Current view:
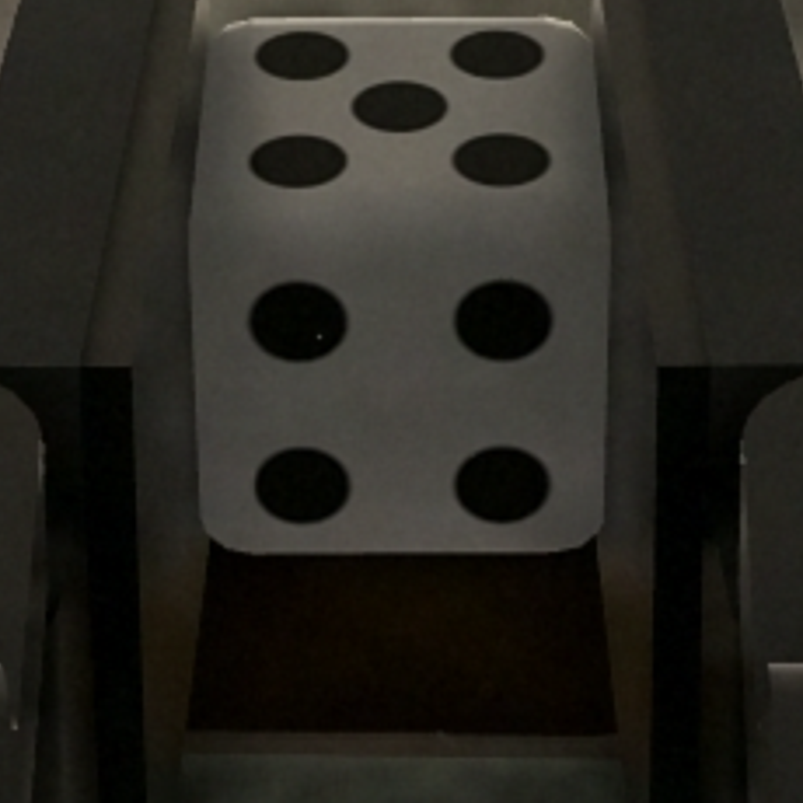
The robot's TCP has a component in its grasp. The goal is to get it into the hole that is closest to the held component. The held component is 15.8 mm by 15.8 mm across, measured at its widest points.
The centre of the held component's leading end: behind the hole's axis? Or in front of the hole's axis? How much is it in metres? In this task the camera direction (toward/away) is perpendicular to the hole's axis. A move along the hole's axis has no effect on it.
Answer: 0.0043 m behind

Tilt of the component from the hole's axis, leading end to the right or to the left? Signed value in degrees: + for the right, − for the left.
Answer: 0

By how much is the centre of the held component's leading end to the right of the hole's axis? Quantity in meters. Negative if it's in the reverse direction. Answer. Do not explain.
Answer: 0.0003

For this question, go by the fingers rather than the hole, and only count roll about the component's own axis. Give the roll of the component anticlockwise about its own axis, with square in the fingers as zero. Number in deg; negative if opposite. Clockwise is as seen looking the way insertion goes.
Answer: 0

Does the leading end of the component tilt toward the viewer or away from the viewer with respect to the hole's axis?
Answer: away

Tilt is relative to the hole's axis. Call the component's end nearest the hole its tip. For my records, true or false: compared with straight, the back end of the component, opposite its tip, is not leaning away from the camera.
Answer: True

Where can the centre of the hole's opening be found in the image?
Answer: [395, 620]

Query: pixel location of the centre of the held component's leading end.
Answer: [402, 448]

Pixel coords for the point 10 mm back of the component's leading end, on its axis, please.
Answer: [400, 236]

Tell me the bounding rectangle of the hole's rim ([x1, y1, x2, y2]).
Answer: [116, 517, 658, 737]

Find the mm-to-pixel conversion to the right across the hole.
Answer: 25.9

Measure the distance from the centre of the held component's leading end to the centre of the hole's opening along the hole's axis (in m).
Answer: 0.0054

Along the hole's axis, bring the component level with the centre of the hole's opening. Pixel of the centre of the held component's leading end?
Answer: [403, 574]

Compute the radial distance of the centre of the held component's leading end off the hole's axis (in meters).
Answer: 0.0043
